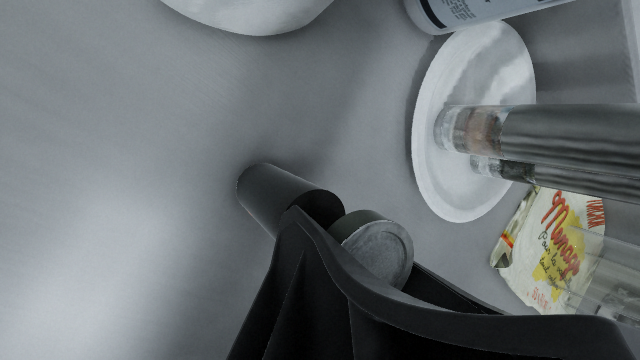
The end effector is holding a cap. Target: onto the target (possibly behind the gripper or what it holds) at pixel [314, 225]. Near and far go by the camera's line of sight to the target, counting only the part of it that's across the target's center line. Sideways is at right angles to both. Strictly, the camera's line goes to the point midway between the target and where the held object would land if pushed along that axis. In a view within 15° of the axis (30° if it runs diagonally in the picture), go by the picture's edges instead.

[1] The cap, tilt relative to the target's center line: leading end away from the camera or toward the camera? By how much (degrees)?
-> away, 2 deg

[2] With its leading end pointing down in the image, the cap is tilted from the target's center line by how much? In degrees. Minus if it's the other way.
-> -4

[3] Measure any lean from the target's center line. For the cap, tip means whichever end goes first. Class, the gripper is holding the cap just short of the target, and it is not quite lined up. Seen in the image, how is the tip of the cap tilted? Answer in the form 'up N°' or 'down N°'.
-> up 4°
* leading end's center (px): (356, 254)
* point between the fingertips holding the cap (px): (323, 221)
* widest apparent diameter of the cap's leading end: 96 px
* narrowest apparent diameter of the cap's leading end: 70 px
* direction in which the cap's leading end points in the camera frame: [-0.44, -0.24, 0.86]
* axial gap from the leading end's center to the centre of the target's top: 36 mm
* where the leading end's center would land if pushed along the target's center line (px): (315, 225)
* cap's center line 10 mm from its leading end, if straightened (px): (371, 265)
